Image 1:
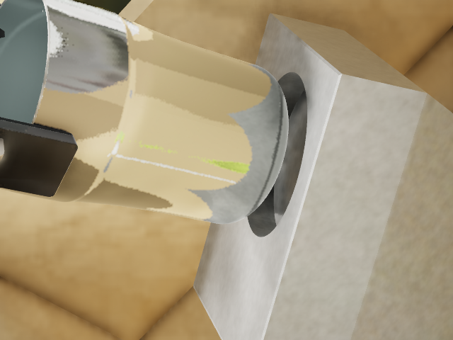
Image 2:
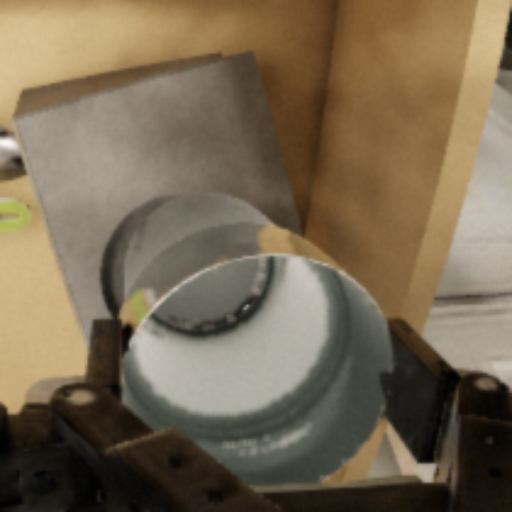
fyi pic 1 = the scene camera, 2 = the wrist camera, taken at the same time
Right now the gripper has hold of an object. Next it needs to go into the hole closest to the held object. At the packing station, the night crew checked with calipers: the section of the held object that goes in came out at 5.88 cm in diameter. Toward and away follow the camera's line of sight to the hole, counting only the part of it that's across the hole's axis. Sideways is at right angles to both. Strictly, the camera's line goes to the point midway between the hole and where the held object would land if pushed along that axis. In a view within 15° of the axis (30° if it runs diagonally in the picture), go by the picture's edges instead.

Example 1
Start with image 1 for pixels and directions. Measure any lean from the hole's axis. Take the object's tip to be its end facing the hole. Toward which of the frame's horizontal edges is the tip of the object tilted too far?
Toward the bottom edge

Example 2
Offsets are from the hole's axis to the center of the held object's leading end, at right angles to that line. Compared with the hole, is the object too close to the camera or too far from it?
Too far

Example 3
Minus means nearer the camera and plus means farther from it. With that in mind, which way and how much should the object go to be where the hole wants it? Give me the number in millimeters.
-8.0 mm

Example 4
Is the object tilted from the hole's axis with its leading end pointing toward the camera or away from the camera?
Away

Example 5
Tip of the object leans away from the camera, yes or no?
Yes

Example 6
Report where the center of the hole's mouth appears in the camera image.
[275, 154]

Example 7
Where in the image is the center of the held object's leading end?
[251, 148]

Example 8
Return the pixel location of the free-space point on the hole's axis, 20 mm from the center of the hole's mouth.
[222, 143]

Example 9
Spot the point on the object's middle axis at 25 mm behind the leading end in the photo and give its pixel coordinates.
[192, 133]

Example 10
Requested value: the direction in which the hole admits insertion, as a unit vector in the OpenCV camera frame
[0.94, 0.19, 0.28]

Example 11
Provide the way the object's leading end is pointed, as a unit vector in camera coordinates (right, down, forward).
[0.85, 0.21, 0.49]

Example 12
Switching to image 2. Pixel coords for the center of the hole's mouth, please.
[178, 273]

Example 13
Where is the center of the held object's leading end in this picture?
[201, 265]

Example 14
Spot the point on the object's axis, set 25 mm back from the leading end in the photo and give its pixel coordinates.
[212, 288]

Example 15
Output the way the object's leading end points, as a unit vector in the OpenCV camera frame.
[-0.08, -0.30, 0.95]

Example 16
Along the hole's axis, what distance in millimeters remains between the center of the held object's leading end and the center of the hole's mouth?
6.6 mm

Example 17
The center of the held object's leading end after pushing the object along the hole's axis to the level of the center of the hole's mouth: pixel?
[196, 262]

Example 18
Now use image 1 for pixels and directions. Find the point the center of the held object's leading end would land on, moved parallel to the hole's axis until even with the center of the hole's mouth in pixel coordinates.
[268, 151]

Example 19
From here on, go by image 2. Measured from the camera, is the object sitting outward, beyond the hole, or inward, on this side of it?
Outward

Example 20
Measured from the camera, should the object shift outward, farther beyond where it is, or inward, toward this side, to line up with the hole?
Inward
